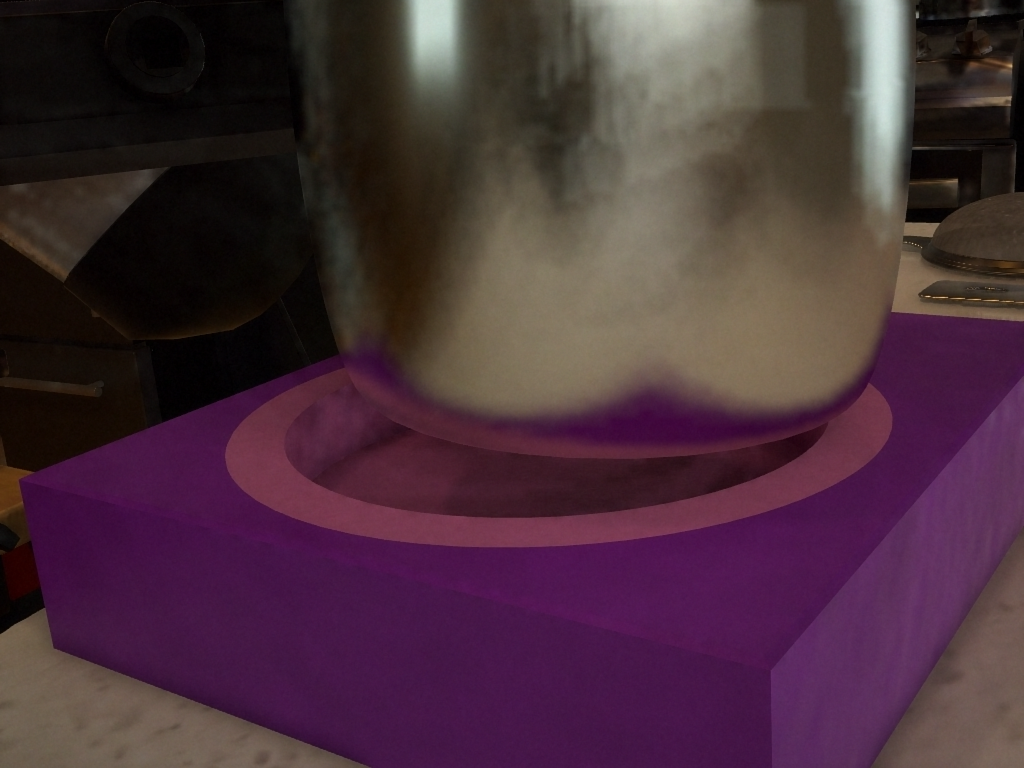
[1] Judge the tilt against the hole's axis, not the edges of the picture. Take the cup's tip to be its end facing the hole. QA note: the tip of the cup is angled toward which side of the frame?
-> Left
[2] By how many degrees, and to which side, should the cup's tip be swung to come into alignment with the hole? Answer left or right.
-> 3 degrees, right
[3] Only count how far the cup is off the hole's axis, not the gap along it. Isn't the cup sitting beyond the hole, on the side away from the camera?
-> No
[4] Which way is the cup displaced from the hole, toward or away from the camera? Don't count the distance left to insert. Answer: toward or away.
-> toward
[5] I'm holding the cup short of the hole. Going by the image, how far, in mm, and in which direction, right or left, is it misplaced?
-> 9 mm, right
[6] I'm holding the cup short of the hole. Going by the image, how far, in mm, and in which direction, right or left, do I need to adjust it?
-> 9 mm, left
